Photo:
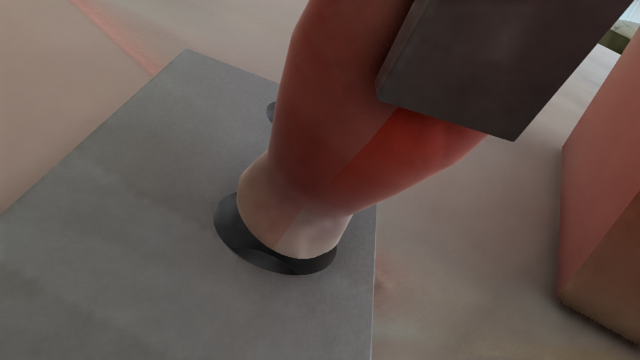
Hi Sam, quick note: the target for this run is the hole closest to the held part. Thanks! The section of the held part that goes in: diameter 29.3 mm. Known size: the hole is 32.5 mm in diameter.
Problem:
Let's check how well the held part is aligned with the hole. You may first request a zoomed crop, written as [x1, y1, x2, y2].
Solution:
[110, 10, 450, 350]
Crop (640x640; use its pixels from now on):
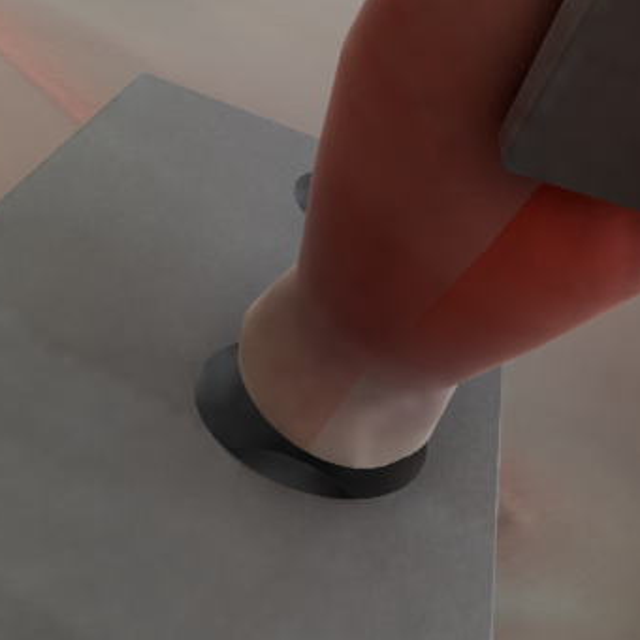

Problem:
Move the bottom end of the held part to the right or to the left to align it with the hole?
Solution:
Left

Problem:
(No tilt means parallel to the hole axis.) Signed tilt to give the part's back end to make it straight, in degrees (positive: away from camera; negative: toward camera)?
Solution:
+8°

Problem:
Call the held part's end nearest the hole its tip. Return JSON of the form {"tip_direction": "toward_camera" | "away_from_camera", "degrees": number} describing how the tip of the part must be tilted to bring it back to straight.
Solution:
{"tip_direction": "toward_camera", "degrees": 8}

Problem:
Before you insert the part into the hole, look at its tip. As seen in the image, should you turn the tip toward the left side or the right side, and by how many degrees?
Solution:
The right side, 12 degrees

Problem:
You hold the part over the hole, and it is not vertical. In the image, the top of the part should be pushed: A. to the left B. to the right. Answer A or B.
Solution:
A

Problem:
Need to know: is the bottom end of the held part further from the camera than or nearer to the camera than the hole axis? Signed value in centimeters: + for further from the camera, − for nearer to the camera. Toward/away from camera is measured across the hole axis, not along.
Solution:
-0.30

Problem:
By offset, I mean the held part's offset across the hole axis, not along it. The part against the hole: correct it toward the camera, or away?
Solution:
away
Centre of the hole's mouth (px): (313, 412)
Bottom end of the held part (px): (331, 383)
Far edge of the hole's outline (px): (337, 352)
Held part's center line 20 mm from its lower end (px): (412, 278)
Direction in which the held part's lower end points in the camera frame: [-0.50, 0.64, 0.58]
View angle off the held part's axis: 50°
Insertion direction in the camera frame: [-0.34, 0.81, 0.49]
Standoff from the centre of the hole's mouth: 0.74 cm
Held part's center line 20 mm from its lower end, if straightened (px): (384, 251)
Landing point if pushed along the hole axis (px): (313, 427)
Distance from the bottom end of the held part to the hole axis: 0.31 cm
